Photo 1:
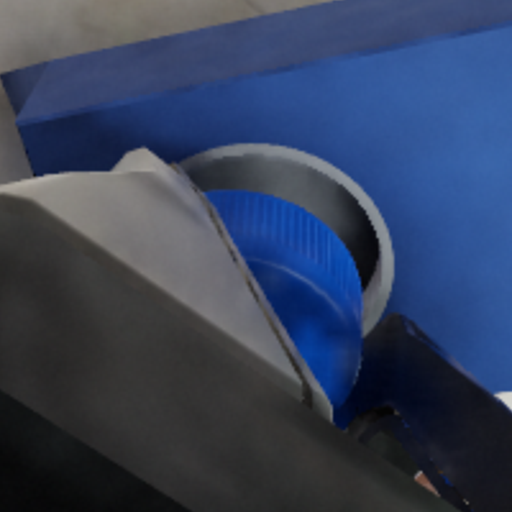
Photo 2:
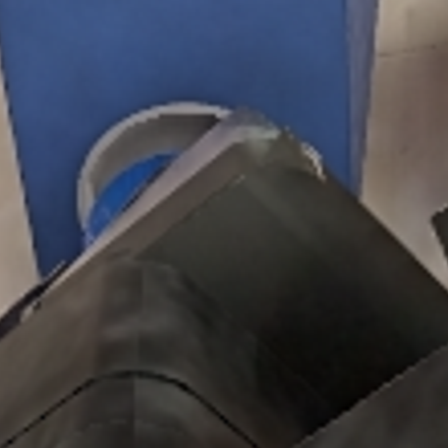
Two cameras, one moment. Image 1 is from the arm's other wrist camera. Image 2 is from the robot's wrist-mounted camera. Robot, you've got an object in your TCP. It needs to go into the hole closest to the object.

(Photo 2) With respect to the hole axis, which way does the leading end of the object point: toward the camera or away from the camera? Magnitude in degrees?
1 deg away
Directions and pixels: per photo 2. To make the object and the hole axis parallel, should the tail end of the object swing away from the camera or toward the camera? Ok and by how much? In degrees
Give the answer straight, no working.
1 deg away
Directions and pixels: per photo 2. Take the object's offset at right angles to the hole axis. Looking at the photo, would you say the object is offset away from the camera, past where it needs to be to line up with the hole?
Yes
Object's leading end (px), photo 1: (234, 300)
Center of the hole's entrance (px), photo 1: (256, 267)
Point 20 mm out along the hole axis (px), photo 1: (245, 362)
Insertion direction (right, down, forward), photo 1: [0.07, -0.44, 0.90]
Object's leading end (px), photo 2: (188, 242)
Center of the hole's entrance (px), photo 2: (187, 203)
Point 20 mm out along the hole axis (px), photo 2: (185, 283)
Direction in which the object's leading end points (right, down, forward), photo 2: [0.01, -0.41, 0.91]
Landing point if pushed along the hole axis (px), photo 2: (189, 216)
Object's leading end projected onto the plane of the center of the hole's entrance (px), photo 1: (238, 270)
